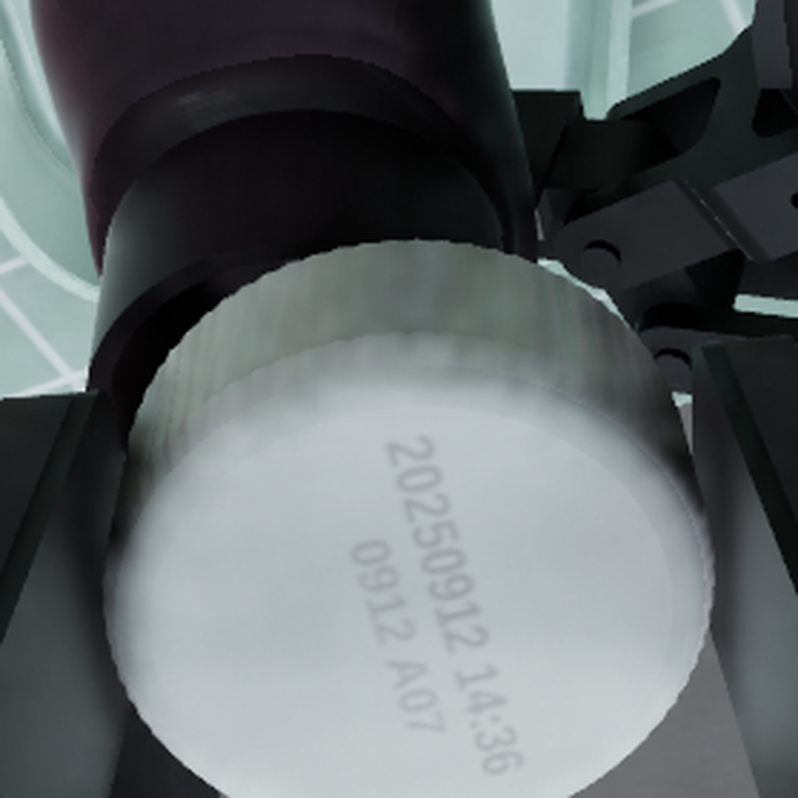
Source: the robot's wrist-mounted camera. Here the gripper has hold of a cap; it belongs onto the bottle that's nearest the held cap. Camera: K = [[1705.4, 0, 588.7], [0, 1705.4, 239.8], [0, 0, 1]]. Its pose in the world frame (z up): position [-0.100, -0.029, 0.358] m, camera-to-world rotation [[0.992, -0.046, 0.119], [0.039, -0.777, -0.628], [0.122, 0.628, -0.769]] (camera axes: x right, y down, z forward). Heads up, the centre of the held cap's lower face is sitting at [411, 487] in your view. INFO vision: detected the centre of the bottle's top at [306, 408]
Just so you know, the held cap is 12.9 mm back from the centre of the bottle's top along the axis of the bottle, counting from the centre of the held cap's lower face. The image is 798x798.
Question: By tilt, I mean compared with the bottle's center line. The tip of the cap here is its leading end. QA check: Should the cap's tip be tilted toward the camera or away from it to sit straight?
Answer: The tip should be tilted 13.1° toward the camera.

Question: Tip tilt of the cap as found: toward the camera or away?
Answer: As found, the tip is tilted 13.1° away from the camera.

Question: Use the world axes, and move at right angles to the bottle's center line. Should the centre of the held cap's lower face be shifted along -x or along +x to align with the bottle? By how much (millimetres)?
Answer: -x, 8.0 mm

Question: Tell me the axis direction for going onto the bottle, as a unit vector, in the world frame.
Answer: [0.00, 0.00, -1.00]

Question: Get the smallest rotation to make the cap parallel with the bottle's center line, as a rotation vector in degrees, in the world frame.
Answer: [13, 1, 0]

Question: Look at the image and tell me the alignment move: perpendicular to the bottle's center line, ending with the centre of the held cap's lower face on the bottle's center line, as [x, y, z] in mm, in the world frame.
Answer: [-8.0, -3.8, 0.0]

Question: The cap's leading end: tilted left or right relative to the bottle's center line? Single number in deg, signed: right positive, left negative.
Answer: 1.3

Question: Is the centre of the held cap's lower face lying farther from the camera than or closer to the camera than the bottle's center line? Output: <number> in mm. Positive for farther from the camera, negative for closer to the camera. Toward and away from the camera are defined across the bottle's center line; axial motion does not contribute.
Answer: -4.1

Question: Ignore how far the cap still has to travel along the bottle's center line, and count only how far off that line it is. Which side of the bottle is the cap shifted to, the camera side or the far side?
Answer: The camera side, 4.1 mm.

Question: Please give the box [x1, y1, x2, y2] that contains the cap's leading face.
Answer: [127, 236, 686, 704]

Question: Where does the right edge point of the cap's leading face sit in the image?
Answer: [686, 478]

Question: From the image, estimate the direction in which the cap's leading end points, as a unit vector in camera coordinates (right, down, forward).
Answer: [-0.11, -0.44, 0.89]

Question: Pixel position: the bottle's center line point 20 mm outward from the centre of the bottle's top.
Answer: [305, 602]

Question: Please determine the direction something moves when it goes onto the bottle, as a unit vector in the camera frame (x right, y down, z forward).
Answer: [-0.12, -0.63, 0.77]

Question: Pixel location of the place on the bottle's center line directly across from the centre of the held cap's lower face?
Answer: [305, 528]

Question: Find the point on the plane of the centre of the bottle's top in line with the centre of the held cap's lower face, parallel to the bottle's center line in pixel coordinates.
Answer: [404, 368]
